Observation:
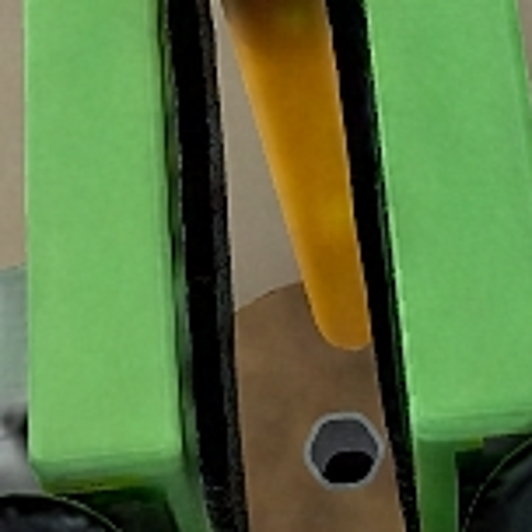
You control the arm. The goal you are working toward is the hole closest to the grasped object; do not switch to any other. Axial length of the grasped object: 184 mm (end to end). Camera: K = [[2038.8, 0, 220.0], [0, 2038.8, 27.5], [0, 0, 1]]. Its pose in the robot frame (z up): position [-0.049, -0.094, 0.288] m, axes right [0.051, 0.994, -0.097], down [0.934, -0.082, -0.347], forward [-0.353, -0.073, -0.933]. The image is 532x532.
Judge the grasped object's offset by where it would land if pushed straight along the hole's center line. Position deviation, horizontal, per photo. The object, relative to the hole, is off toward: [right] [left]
Right

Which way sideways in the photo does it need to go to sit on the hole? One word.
left

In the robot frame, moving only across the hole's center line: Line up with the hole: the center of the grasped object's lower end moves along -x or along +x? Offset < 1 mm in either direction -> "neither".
+x

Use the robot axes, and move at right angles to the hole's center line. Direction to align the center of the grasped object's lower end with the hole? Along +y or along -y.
-y

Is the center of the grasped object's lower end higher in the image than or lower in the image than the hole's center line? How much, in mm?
10.5 mm higher

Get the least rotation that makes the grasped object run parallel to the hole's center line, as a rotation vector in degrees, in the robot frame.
[0, 0, 0]

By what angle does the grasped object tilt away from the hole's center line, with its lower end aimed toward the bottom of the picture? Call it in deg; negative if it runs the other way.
0

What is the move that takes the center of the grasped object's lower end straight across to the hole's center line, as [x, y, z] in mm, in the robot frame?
[10.4, -2.6, 0.0]

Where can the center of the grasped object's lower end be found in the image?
[356, 348]

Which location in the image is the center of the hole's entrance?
[343, 451]

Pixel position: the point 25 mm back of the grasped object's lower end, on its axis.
[346, 302]

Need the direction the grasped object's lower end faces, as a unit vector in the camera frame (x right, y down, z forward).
[0.10, 0.34, 0.93]

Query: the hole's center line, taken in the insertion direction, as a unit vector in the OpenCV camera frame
[0.10, 0.35, 0.93]

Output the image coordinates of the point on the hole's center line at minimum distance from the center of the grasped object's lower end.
[340, 439]

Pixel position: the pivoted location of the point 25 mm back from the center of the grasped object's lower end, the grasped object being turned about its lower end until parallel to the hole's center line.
[348, 300]

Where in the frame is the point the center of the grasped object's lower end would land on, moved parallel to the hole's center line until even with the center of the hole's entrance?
[359, 362]
